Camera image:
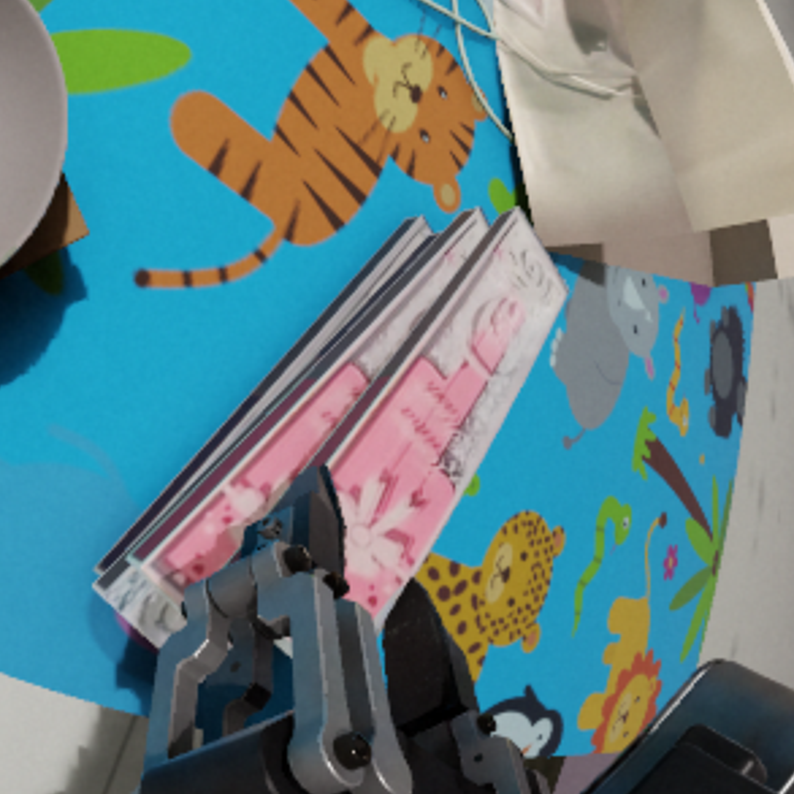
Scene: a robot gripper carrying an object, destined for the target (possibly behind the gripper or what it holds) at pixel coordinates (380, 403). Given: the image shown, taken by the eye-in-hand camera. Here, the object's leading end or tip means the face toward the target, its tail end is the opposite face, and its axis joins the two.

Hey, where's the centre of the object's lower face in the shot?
x=429, y=404

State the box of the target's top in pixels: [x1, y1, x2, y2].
[139, 205, 525, 663]

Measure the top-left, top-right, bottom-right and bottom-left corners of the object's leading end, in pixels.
x=498, y=213, x=549, y=297, x=318, y=682, x=208, y=581

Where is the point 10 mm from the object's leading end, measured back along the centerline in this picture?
x=450, y=400

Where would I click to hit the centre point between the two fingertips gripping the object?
x=356, y=526

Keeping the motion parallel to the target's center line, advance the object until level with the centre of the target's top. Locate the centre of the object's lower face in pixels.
x=399, y=402

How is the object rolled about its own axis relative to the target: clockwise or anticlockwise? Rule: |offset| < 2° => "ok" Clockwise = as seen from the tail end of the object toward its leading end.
ok

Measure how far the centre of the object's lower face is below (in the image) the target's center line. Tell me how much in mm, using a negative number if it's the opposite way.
-1

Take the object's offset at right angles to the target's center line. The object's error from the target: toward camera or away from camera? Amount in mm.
Away from camera, 10 mm.

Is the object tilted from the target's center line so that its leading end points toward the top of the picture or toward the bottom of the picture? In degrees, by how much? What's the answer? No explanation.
10° down

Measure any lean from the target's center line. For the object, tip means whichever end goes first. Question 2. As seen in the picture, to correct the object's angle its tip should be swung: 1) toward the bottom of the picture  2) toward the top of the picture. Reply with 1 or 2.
2

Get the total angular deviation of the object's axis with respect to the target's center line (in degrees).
10
